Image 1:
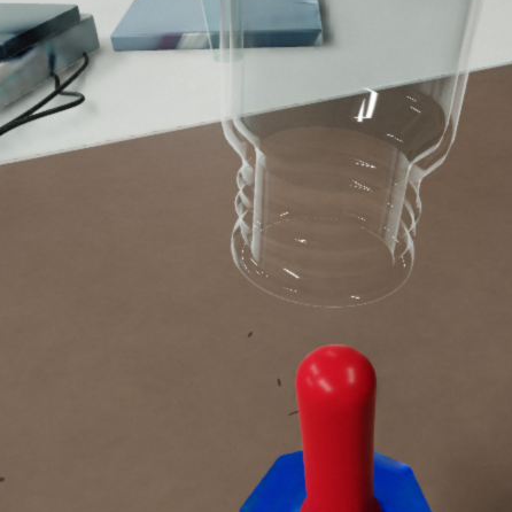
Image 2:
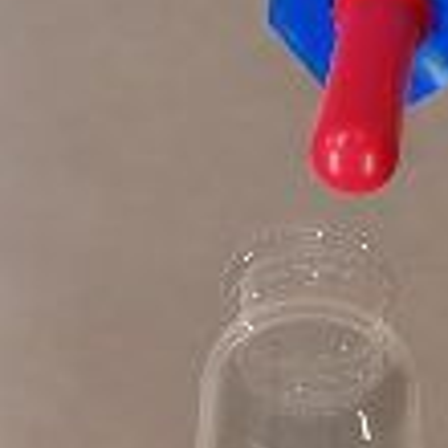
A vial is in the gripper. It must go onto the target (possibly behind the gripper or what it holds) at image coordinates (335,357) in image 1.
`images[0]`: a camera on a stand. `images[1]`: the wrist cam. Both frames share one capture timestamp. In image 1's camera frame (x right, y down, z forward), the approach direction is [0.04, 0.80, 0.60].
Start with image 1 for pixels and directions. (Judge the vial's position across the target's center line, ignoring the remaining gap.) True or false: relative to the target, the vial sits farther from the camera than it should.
False
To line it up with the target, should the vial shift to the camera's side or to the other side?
the other side
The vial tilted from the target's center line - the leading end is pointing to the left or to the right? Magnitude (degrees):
8° left
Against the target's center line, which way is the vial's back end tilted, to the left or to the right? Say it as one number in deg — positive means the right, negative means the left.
+8
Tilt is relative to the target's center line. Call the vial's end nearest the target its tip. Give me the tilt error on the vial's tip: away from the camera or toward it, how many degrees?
Toward the camera, 2°
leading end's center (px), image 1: [321, 256]
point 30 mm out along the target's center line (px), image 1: [329, 183]
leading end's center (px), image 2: [310, 287]
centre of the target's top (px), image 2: [350, 173]
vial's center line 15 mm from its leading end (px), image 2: [310, 368]
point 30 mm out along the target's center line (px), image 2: [320, 316]
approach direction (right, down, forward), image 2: [0.13, -0.76, 0.63]
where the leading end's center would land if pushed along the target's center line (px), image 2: [332, 188]
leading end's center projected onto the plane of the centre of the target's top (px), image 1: [327, 374]
